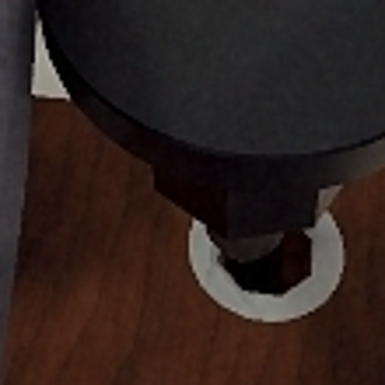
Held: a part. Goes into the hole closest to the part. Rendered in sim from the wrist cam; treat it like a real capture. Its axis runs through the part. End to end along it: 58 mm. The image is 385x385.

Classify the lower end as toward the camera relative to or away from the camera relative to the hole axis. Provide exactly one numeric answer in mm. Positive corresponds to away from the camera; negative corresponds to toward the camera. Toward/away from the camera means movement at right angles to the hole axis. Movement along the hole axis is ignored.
-2.8
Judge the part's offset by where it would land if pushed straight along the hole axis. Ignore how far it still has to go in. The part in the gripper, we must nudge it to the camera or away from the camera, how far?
Away from the camera, 2.8 mm.
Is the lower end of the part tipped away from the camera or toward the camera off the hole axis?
Away
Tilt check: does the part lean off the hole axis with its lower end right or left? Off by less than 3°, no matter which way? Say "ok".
ok
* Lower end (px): (243, 232)
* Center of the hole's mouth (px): (266, 247)
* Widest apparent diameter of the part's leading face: 68 px
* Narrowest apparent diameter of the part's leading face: 63 px
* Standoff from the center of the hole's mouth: 6.9 mm
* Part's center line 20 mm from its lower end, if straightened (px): (247, 128)
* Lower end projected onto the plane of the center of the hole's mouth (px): (242, 264)
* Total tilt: 9.8°
